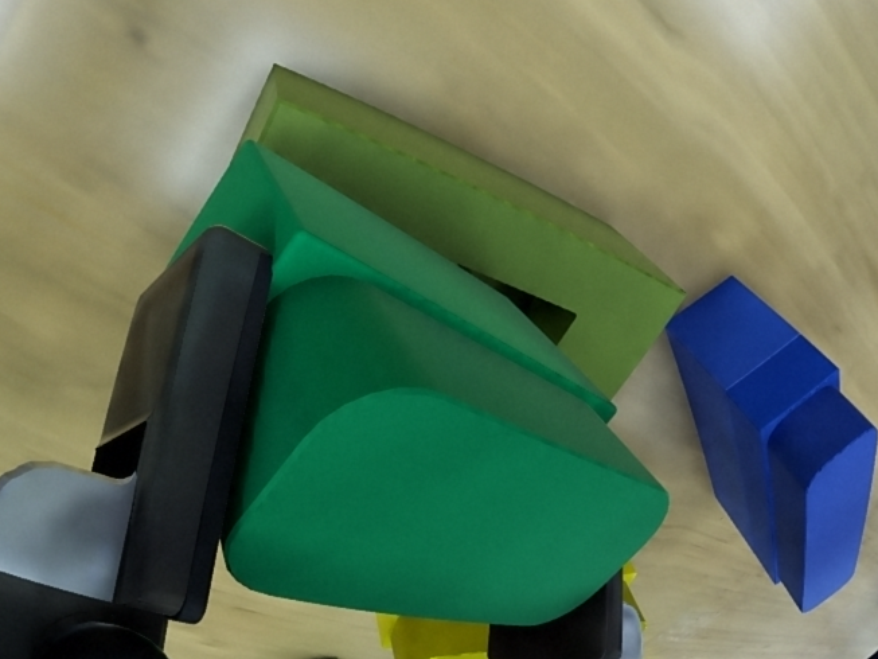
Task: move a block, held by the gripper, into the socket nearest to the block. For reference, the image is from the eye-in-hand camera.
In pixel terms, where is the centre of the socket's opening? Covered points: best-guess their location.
[417, 331]
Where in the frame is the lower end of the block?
[347, 297]
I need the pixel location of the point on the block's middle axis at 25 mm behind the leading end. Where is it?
[395, 377]
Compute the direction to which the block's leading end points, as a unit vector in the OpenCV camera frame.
[-0.28, -0.44, 0.85]
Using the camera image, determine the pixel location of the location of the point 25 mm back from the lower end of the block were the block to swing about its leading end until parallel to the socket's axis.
[368, 382]
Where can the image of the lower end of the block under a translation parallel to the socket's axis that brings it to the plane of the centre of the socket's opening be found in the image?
[341, 275]
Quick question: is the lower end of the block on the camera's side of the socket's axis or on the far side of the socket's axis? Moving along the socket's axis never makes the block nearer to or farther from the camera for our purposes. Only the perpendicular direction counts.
camera's side
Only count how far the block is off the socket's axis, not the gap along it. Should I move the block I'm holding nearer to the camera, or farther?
I should move it farther.
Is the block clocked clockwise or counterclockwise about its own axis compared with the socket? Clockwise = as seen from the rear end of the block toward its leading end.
clockwise
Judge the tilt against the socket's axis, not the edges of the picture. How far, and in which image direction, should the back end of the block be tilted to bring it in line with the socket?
9° to the left
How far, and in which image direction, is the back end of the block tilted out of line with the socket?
9° to the right
